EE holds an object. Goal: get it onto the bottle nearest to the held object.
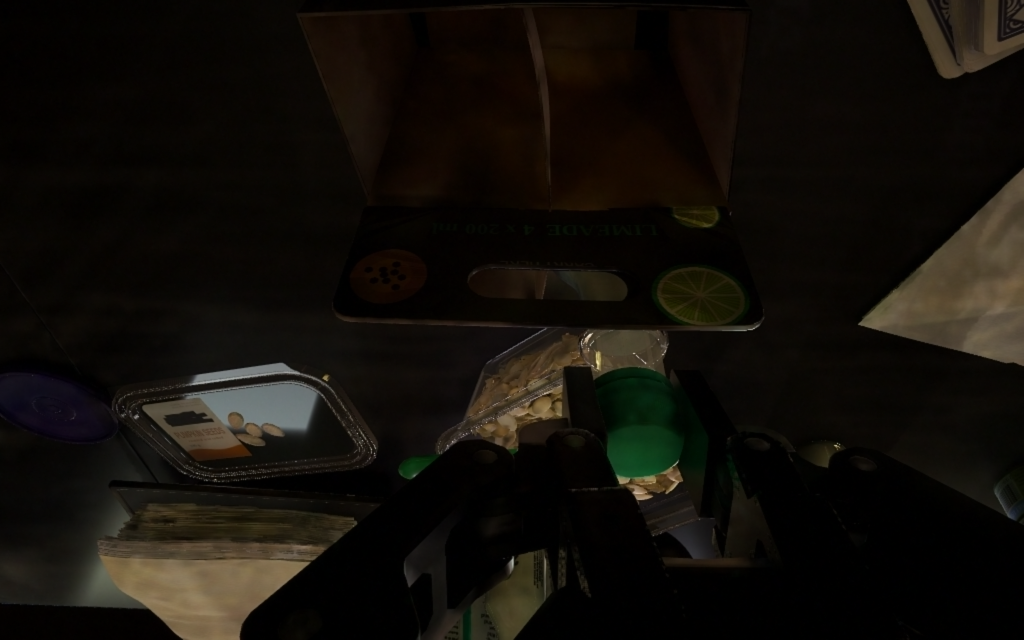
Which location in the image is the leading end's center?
[628, 397]
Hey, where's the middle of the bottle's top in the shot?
[628, 388]
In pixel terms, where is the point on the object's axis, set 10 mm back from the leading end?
[633, 426]
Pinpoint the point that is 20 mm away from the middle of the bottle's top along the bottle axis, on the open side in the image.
[636, 449]
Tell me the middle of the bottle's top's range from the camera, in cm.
18.1 cm
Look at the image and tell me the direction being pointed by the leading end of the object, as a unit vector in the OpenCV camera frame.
[0.02, -0.67, 0.74]
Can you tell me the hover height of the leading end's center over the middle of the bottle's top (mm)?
4.5
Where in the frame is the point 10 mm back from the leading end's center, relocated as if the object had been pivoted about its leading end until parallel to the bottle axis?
[632, 428]
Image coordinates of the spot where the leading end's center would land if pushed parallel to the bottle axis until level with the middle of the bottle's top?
[626, 384]
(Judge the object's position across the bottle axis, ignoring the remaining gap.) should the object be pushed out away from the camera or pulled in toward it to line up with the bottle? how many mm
pushed out away from the camera, 1.9 mm
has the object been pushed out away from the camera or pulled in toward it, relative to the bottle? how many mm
pulled in toward the camera, 1.9 mm
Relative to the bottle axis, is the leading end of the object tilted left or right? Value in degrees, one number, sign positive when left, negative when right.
1.3
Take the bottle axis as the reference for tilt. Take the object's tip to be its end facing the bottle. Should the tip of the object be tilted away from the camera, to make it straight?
No
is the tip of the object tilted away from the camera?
yes
